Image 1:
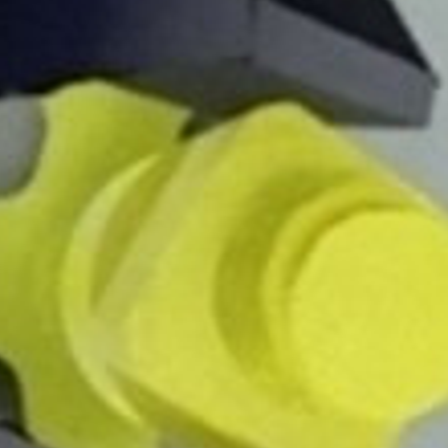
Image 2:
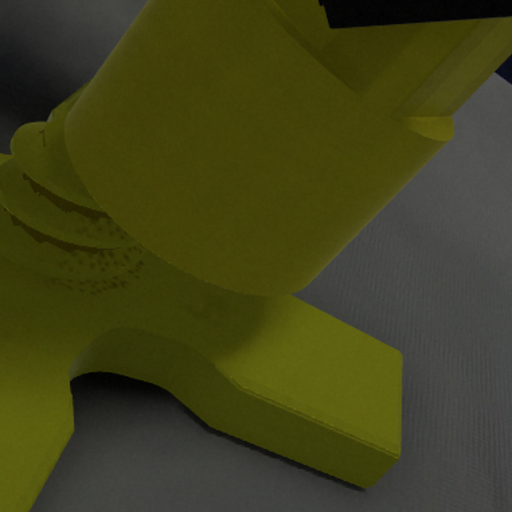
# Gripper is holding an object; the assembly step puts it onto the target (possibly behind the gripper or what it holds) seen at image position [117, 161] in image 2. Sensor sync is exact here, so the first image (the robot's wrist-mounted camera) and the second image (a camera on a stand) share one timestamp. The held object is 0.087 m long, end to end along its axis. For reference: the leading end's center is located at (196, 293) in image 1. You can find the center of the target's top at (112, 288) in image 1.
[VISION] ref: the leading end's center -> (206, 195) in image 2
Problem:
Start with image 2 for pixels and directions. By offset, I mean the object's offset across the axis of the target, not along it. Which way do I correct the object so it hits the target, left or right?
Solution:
left

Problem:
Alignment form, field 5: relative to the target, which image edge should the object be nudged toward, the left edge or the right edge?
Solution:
Left edge

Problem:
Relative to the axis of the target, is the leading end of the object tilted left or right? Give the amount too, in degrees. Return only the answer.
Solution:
6.0 deg left

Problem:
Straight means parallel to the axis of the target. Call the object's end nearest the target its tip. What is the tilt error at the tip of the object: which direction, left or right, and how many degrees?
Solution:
Left, 6.0°
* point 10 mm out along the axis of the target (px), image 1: (115, 288)
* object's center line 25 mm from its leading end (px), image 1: (233, 295)
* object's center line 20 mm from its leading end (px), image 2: (284, 103)
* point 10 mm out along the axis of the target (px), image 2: (146, 109)
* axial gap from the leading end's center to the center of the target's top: 2.4 mm
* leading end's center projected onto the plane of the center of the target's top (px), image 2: (199, 206)
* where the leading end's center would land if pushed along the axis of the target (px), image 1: (195, 293)

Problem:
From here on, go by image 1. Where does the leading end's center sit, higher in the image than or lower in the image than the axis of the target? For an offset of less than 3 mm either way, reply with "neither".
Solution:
neither

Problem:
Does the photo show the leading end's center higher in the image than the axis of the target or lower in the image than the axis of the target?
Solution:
lower

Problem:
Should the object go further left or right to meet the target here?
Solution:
left

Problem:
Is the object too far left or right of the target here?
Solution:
right
